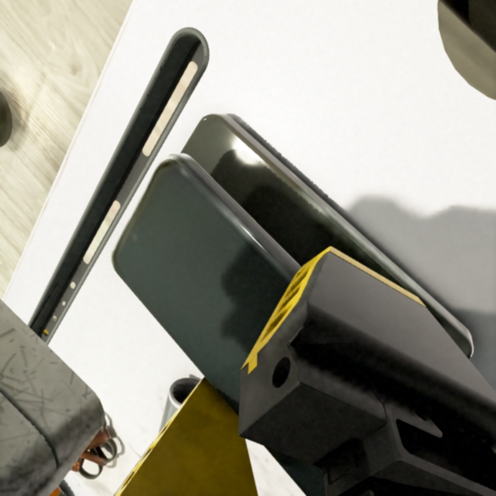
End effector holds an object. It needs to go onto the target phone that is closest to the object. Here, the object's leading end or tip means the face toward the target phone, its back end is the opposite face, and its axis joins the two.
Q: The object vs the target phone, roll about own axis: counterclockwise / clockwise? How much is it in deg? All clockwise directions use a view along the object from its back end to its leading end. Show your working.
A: Across its leading end, its midline runs from (147, 205) to (391, 469)
Matched to the target phone, that would run from (147, 205) to (390, 470)
So it's rolled about 0°
Final answer: 0 degrees
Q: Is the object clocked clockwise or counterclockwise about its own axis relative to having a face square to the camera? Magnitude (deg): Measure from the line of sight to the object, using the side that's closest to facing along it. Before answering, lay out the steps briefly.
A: Across its leading end, its midline runs from (147, 205) to (391, 469)
Square to the camera, that would run from (153, 196) to (379, 475)
So it's rolled about 5° counterclockwise
Final answer: 5 degrees counterclockwise
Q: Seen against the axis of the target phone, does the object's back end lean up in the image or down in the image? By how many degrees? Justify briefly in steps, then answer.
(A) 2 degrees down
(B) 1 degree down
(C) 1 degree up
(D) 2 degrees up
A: Leading end at (257, 325)
10 mm back along its center line: (246, 334)
If it were straight, that would be at (248, 336)
The difference has a component of 0.9 px up in the image
At about 2.18 px/mm, that's 0.9 / 2.18 = 0.4 mm
Its back end leans asin(0.4 / 10) = 2° that way, so its leading end points down in the image
Final answer: D
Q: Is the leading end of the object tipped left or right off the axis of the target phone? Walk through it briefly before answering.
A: Leading end at (257, 325)
10 mm back along its center line: (246, 334)
If it were straight, that would be at (248, 336)
The difference has a component of 2.1 px left
At about 2.32 px/mm, that's 2.1 / 2.32 = 0.9 mm
Its back end leans asin(0.9 / 10) = 5° that way, so its leading end points right
Final answer: Right
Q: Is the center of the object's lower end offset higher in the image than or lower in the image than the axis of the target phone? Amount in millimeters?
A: 9.3 mm lower
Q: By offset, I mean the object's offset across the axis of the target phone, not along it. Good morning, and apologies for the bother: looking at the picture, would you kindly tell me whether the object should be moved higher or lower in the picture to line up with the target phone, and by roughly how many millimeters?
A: Higher, by 9.3 mm
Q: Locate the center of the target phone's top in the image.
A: (283, 278)
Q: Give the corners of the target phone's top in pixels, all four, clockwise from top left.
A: (207, 104), (482, 351), (351, 436), (136, 224)
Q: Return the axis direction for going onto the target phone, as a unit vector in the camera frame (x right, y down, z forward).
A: [0.41, -0.28, 0.87]
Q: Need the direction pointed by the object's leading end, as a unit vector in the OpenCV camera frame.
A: [0.49, -0.23, 0.84]
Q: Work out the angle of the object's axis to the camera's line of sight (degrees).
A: 38
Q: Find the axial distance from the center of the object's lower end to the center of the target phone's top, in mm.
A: 32.3
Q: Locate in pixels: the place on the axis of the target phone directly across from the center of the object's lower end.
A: (257, 305)
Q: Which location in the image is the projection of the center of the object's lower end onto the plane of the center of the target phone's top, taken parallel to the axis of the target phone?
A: (282, 295)
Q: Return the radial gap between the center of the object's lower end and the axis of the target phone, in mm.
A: 9.3
